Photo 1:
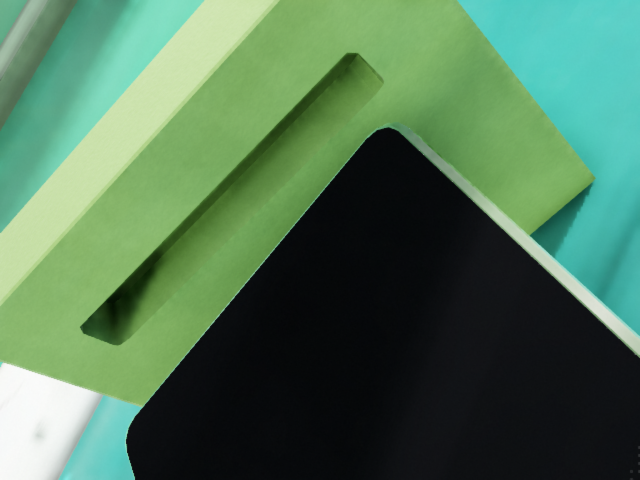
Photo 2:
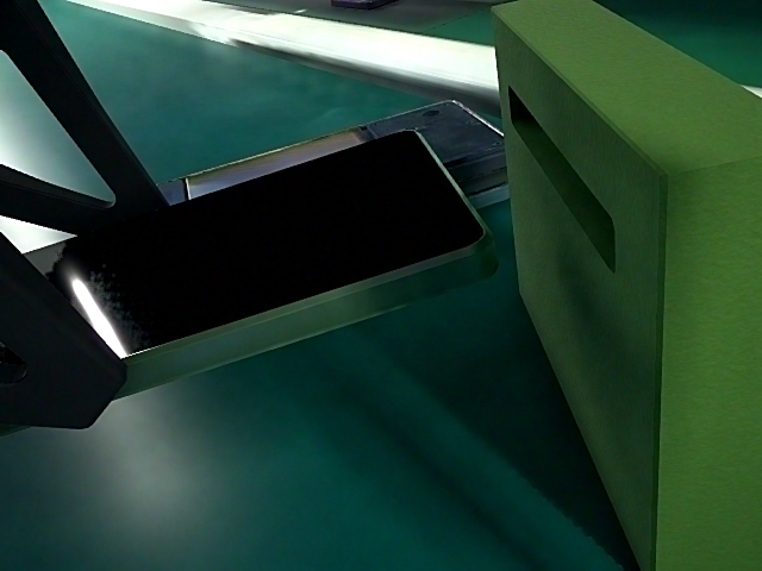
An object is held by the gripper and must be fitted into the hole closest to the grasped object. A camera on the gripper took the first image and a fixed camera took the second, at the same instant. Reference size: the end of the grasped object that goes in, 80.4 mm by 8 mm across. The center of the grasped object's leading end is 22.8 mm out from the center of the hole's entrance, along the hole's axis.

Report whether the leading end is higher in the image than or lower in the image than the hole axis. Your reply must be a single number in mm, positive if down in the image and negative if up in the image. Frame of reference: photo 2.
1
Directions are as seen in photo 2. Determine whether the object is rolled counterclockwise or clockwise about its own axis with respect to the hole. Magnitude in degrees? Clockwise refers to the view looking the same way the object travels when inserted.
Counterclockwise, 4°
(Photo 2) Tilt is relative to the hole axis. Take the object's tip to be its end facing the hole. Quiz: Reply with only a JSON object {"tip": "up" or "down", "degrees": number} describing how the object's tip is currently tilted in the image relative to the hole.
{"tip": "up", "degrees": 7}
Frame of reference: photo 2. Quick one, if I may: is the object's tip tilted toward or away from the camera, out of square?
Away
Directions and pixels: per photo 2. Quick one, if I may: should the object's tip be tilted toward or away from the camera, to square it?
Toward
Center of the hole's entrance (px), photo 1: (224, 213)
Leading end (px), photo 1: (254, 288)
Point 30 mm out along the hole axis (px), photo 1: (261, 314)
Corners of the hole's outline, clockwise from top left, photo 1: (352, 47), (387, 82), (120, 347), (76, 330)
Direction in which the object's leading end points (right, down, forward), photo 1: [-0.44, -0.59, 0.68]
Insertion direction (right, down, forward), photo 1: [-0.32, -0.62, 0.71]
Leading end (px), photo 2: (452, 184)
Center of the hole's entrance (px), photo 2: (550, 160)
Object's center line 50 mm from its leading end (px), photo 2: (246, 252)
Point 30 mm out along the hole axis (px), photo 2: (421, 187)
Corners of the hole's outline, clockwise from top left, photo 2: (507, 83), (614, 222), (615, 277), (511, 123)
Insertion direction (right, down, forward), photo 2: [0.98, -0.20, -0.04]
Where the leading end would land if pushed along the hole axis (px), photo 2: (550, 164)
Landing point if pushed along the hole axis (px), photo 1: (226, 214)
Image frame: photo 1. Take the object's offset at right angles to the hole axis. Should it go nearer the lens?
Yes
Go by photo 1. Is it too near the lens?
No
